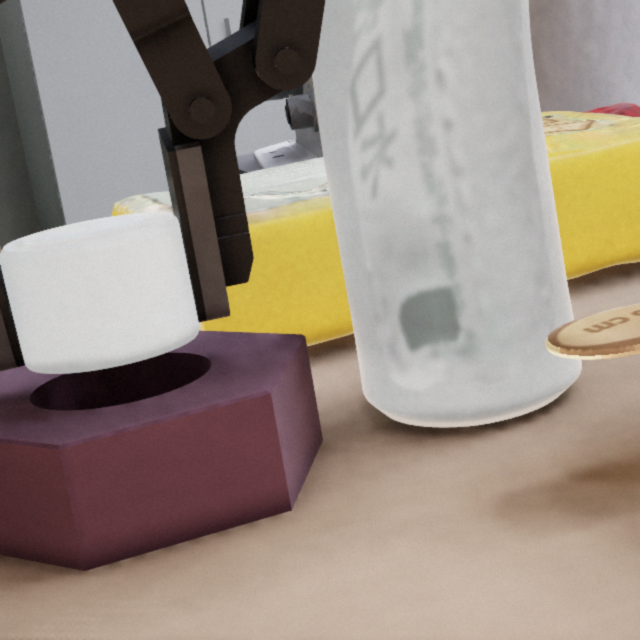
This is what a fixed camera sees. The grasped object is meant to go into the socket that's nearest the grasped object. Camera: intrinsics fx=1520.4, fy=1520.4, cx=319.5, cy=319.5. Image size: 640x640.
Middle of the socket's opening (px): [120, 380]
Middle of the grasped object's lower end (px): [113, 348]
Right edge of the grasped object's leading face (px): [201, 329]
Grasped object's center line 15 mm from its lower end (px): [98, 278]
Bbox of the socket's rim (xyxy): [30, 352, 211, 410]
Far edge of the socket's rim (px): [116, 359]
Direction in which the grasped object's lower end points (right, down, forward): [0.17, 0.96, 0.21]
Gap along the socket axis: 7 mm
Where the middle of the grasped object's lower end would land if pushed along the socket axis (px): [119, 382]
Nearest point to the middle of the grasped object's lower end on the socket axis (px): [113, 346]
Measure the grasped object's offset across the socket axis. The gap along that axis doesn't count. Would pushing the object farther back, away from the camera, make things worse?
No
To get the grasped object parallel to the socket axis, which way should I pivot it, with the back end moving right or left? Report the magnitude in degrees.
0.3° right
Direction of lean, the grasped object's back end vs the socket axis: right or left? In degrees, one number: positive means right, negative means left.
-0.3
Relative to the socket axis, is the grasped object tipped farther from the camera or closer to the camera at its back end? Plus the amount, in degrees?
1.0° farther
